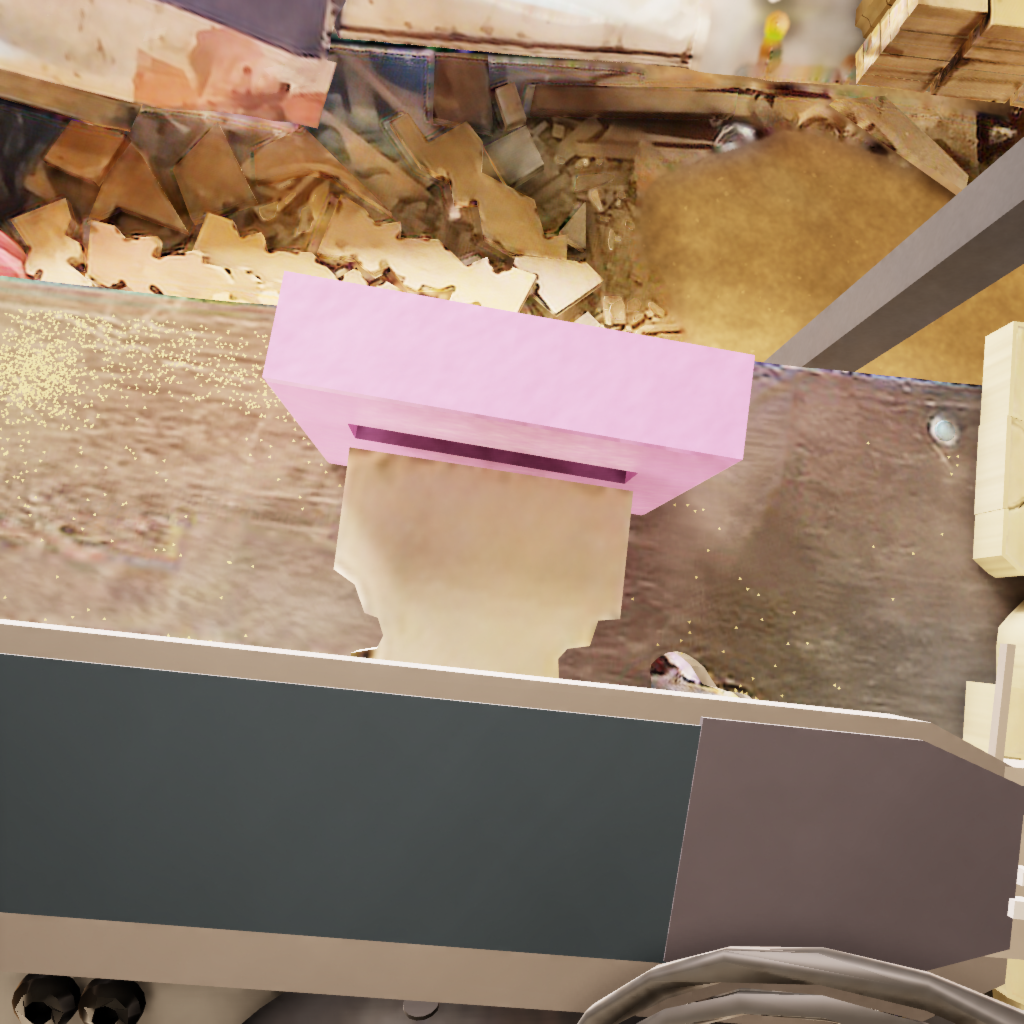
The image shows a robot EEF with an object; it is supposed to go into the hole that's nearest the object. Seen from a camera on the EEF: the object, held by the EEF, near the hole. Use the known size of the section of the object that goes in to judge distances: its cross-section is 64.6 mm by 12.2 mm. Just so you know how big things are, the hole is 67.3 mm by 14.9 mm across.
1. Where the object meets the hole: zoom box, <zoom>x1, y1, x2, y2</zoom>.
<zoom>300, 250, 820, 770</zoom>
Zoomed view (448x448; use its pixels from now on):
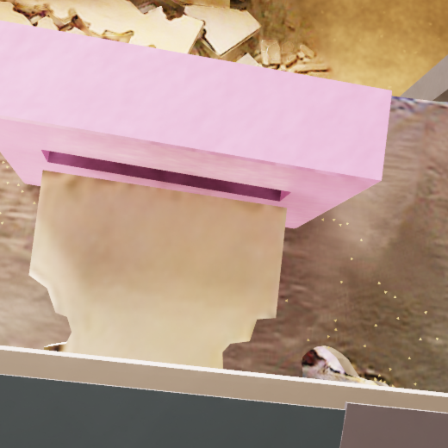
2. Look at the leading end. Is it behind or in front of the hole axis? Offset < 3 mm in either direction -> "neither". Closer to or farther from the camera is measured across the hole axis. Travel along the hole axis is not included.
in front
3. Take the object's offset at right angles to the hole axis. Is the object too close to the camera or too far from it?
Too close
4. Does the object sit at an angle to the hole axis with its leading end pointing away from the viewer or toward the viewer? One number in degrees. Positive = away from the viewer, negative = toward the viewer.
+1
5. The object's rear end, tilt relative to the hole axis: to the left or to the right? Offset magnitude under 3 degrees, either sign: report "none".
none
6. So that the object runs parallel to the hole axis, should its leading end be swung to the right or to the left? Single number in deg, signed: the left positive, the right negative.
-1
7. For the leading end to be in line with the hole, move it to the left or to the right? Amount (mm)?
0 mm
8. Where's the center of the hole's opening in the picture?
(165, 176)
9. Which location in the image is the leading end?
(165, 192)
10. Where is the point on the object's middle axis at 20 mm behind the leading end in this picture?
(154, 265)
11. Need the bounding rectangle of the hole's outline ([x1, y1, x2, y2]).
[40, 149, 291, 201]
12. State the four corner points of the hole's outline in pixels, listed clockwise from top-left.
(40, 149), (291, 192), (279, 201), (47, 162)
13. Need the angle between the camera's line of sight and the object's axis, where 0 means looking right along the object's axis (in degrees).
78
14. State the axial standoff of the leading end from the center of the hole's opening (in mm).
5
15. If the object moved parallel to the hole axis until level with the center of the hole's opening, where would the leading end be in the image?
(168, 173)
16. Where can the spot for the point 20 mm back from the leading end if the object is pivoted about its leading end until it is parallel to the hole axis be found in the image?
(153, 265)
